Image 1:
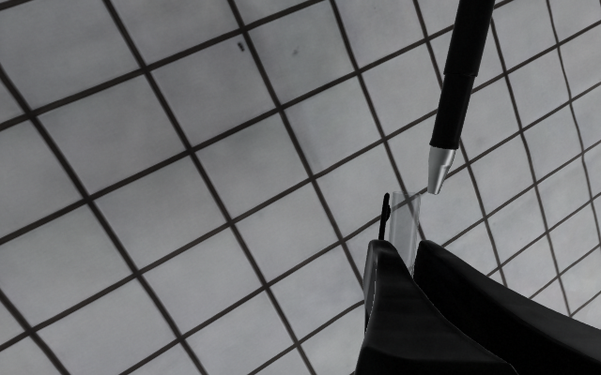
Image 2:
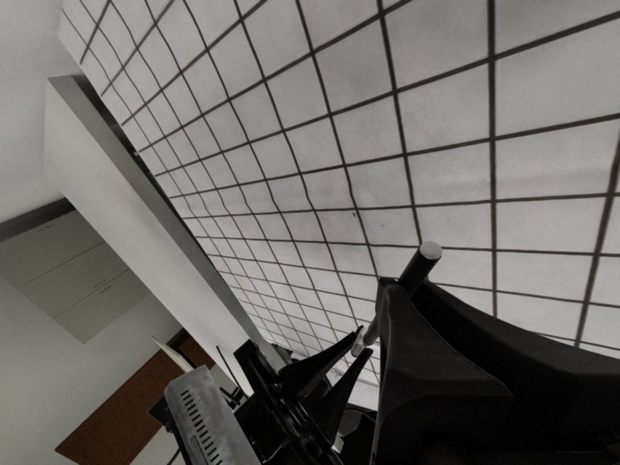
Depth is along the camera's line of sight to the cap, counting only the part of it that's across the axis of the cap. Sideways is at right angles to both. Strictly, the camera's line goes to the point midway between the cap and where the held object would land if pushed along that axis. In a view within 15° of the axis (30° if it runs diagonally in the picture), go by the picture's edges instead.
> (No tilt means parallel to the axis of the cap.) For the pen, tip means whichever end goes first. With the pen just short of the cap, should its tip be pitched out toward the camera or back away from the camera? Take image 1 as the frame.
Out toward the camera
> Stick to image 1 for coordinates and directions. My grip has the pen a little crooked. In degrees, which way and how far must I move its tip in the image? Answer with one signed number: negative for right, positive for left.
-6.0°
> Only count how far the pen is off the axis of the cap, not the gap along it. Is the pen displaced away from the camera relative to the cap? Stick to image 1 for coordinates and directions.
No
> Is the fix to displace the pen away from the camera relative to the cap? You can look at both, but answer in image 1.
Yes
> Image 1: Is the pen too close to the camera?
Yes.
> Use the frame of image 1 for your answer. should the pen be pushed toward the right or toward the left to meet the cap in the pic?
toward the left
